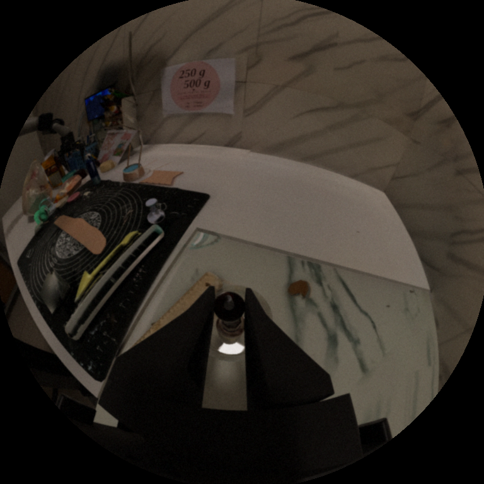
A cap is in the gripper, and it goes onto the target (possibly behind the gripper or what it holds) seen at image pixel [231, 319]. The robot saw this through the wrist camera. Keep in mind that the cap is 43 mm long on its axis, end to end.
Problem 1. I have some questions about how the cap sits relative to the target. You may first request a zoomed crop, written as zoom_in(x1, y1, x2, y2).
zoom_in(180, 240, 280, 340)
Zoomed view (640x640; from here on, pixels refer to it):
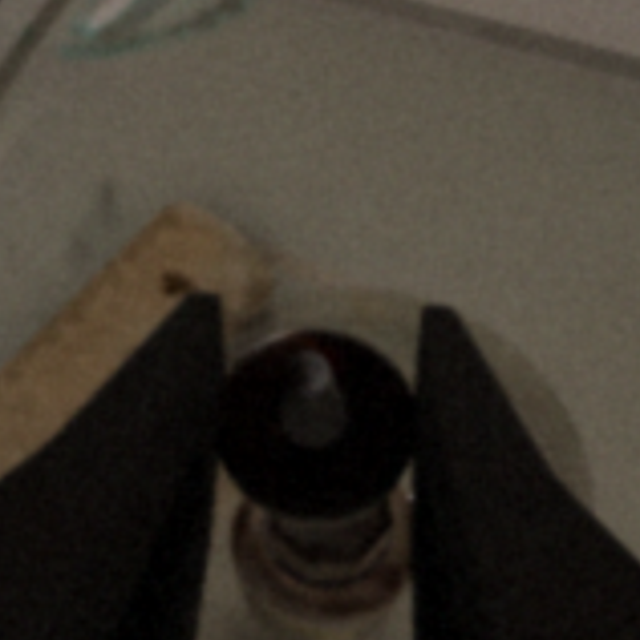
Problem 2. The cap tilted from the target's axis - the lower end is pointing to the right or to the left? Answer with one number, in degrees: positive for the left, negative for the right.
-1
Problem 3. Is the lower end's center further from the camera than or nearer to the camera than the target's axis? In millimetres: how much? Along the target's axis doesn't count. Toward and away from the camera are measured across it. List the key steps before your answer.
Lower end at [317, 440], target at [329, 507]
Gap along the axis ≈ 14.5 mm
Pushed straight on, it lands at [316, 476]
Its miss has a component of 30.3 px further from the camera
Scale that way ≈ 7.57 px/mm
Offset = 30.3 / 7.57 = 4.0 mm
So: 4.0 mm further
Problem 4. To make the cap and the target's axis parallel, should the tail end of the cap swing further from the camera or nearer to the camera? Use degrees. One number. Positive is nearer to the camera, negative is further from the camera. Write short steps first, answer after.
If it were straight, the cap would be seen about 18° from end-on
It's seen about 7° from end-on
Its tail end leans 18 - 7 = 11° nearer to the camera, so its lower end points further from the camera
So: -11
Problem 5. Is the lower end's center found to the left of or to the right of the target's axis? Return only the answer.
Left
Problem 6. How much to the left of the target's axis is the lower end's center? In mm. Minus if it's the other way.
1.9
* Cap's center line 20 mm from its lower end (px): [313, 414]
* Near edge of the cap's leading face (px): [312, 528]
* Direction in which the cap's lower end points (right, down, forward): [-0.05, 0.50, 0.87]
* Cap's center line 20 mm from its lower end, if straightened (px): [319, 376]
